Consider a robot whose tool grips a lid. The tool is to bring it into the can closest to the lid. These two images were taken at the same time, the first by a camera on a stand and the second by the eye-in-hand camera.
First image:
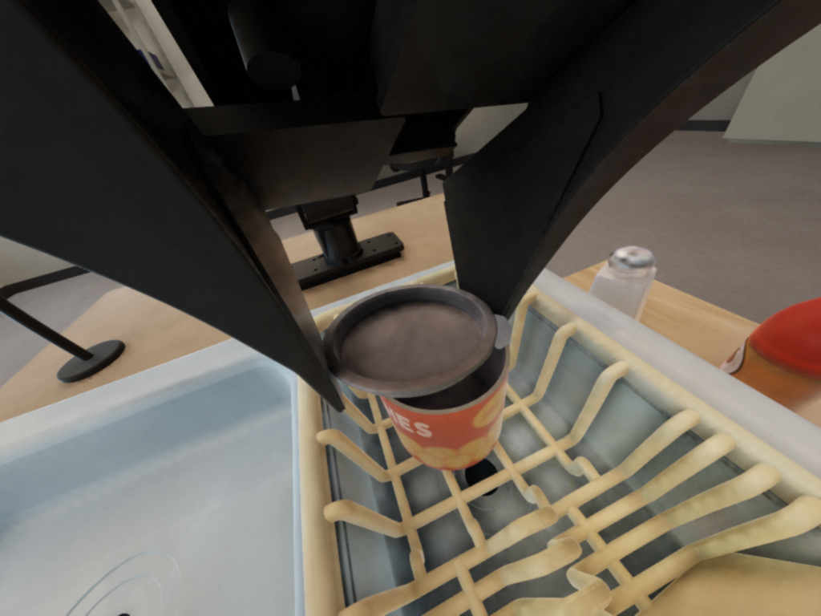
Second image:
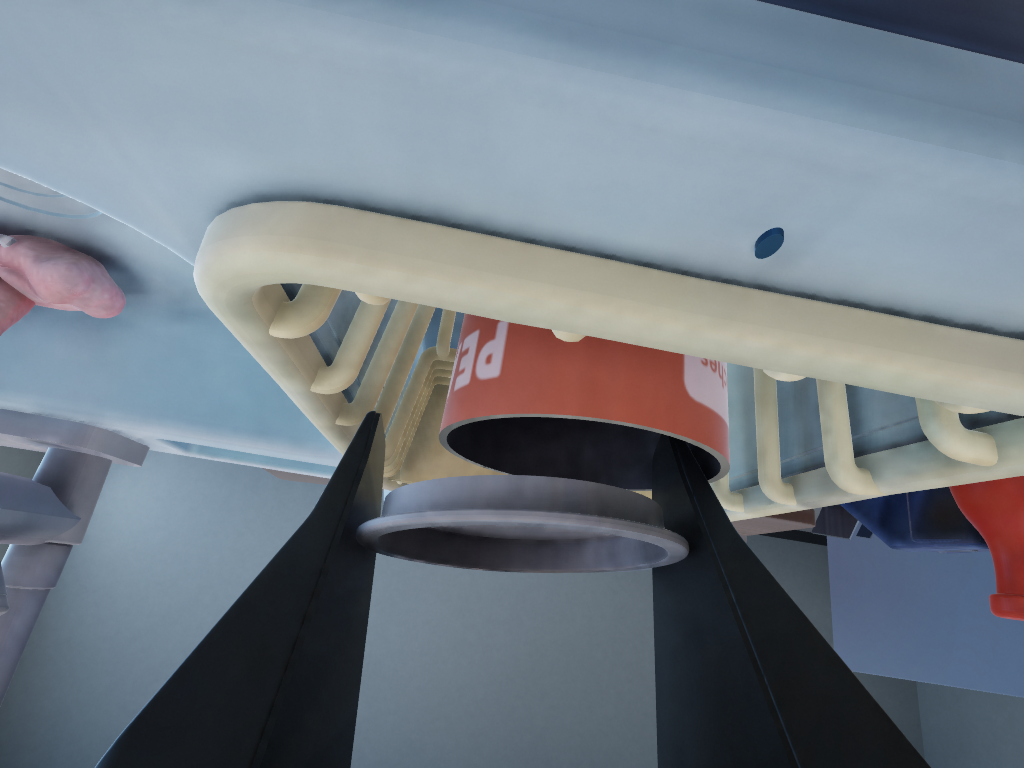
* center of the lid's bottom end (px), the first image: (410, 339)
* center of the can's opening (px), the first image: (436, 349)
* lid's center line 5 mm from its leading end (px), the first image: (409, 329)
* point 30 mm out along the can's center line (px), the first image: (427, 296)
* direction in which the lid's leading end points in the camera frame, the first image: [0.13, 0.84, 0.53]
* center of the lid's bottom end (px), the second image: (522, 512)
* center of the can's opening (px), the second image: (578, 458)
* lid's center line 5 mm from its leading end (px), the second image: (521, 536)
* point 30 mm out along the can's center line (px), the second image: (563, 604)
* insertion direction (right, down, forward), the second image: [0.14, -0.93, 0.35]
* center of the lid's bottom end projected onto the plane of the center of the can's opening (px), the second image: (530, 452)
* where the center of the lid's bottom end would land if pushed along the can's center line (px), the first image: (415, 360)
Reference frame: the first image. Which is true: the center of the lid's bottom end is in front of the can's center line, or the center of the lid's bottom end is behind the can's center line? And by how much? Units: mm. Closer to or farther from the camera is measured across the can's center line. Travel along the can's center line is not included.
in front, 4 mm
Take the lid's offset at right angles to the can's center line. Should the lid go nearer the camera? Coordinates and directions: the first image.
No
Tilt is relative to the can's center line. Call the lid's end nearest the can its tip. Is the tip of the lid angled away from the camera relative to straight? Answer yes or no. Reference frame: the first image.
no
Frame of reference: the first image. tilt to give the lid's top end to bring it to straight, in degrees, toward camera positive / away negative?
+7.1°
